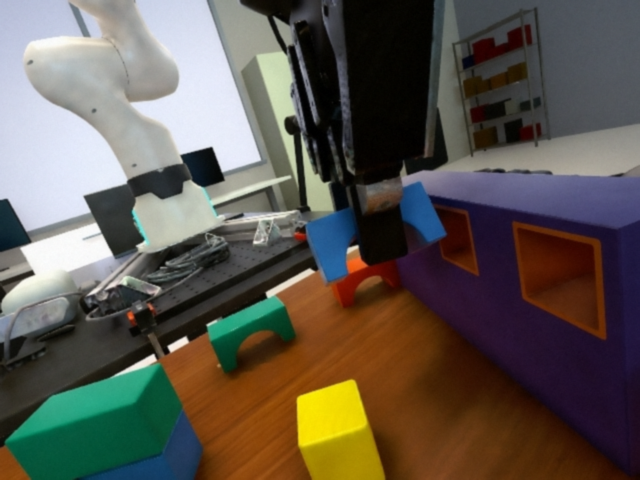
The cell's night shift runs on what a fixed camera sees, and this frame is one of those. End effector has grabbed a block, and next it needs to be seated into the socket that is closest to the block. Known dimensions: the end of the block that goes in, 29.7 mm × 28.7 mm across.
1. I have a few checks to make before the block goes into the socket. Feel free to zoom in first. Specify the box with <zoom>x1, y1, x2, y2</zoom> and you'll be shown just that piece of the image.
<zoom>250, 80, 480, 310</zoom>
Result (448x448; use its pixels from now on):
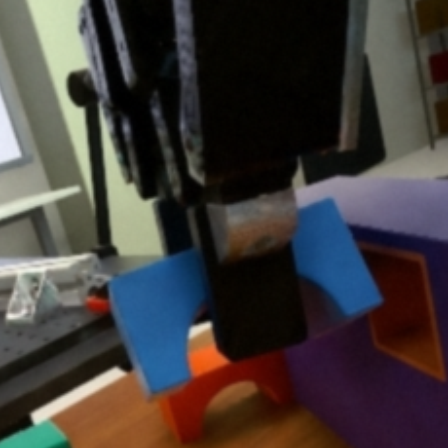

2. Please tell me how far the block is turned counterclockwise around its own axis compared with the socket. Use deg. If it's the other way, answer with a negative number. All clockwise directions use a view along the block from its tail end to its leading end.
27

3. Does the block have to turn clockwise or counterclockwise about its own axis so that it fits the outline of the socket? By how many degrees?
27° clockwise

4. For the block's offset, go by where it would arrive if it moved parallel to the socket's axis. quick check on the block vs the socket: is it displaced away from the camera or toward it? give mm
toward the camera, 3.6 mm

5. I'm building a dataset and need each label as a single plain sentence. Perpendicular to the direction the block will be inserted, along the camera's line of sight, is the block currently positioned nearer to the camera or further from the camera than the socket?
It is positioned nearer to the camera.

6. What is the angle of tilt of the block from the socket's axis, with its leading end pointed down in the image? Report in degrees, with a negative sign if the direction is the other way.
-1

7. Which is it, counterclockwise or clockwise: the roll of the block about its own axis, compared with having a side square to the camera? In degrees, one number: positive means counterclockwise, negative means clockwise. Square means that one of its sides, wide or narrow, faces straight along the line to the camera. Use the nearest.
9

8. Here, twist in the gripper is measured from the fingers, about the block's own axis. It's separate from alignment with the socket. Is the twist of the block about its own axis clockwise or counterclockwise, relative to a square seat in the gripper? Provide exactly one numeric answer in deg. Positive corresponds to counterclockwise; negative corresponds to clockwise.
26

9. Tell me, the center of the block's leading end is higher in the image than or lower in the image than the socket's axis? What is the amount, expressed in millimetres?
15.6 mm higher

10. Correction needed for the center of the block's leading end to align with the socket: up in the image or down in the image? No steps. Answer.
down
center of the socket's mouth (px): (396, 306)
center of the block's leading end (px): (339, 264)
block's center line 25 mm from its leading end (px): (253, 297)
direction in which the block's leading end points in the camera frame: [0.93, -0.35, 0.10]
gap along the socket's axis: 12.5 mm
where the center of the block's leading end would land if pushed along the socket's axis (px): (381, 250)
